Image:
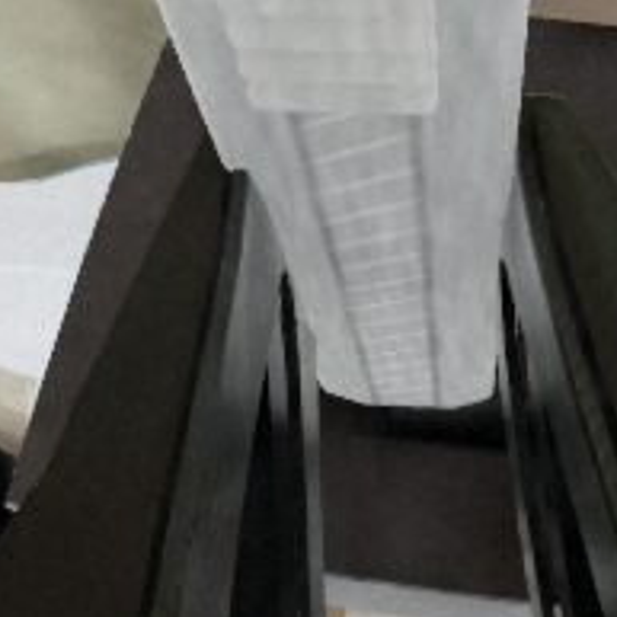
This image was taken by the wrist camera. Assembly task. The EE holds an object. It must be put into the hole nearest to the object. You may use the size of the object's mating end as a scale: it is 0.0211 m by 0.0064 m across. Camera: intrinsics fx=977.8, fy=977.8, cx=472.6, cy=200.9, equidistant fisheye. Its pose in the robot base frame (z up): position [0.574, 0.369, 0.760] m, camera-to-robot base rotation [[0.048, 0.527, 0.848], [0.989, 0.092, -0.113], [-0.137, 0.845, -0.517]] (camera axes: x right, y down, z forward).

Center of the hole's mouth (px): (457, 417)
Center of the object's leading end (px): (409, 385)
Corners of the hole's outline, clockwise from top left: (377, 379), (545, 401), (539, 454), (367, 431)
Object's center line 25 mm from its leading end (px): (398, 314)
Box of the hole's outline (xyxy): [367, 379, 545, 454]
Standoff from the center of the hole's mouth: 2.5 mm
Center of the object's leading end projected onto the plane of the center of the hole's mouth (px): (410, 391)
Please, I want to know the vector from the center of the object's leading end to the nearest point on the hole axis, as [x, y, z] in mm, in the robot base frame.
[0.3, 6.4, 2.6]
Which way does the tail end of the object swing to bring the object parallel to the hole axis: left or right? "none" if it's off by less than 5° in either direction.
none
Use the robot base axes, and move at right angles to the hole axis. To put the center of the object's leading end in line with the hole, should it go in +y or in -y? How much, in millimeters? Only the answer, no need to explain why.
6.4 mm +y
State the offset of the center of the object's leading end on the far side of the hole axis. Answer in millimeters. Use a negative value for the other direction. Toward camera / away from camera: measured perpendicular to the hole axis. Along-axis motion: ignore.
+4.1
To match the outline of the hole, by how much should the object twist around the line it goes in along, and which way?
Clockwise, 6°.
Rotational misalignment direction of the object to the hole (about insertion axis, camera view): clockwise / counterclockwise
counterclockwise
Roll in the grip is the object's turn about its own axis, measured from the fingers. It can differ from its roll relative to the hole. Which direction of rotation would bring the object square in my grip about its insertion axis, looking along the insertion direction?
Counterclockwise
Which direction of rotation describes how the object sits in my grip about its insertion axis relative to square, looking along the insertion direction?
Clockwise
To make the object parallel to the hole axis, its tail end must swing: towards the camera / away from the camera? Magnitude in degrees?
4° away
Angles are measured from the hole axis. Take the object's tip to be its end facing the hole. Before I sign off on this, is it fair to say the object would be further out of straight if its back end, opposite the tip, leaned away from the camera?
No
